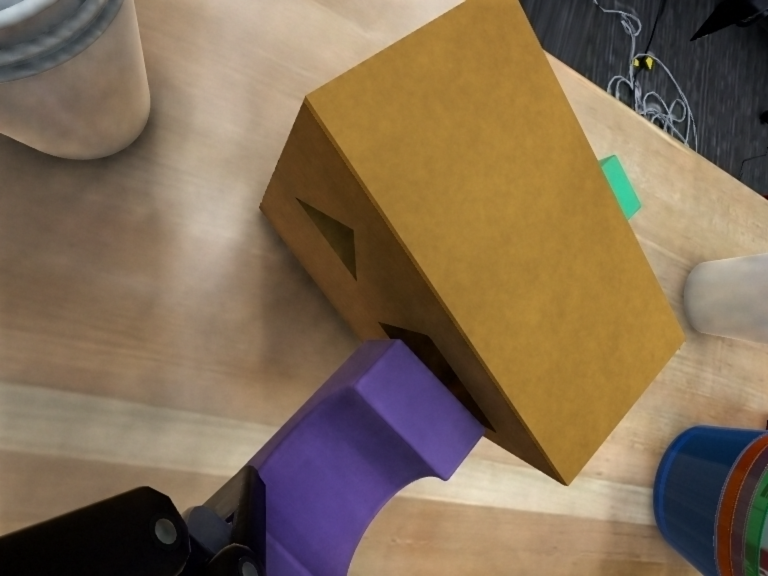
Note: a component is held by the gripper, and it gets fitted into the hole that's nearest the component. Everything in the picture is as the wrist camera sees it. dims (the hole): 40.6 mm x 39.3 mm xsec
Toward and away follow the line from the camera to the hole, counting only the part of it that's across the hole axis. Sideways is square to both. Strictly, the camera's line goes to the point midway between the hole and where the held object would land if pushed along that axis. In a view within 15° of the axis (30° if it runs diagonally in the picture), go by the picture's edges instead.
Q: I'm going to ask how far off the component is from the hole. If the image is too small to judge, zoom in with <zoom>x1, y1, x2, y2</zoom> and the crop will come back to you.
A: <zoom>190, 166, 600, 576</zoom>
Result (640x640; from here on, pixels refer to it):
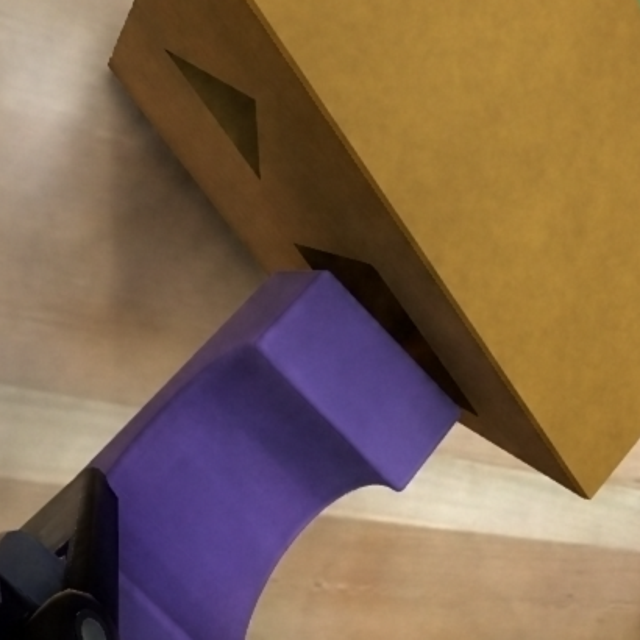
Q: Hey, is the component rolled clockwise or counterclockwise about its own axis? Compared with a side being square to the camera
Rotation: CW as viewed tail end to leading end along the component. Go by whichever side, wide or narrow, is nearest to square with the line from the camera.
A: Clockwise
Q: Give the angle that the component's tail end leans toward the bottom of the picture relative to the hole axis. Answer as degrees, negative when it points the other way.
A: +5.0
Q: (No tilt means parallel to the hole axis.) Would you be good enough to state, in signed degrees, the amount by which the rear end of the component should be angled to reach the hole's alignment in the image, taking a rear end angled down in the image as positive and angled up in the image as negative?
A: -5.0°
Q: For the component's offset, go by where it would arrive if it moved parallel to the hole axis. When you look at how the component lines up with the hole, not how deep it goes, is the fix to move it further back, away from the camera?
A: Yes
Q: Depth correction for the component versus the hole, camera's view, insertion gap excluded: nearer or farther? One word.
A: farther
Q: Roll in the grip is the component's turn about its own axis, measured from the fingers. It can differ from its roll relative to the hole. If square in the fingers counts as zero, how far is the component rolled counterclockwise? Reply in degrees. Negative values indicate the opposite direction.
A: +9.0
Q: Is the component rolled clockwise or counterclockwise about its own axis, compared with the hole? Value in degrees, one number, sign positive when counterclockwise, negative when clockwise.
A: +10.1
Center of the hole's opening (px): (376, 321)
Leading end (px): (359, 331)
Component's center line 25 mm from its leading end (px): (277, 424)
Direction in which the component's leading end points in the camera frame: [0.68, -0.68, 0.29]
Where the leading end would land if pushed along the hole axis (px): (376, 315)
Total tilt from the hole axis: 5.1°
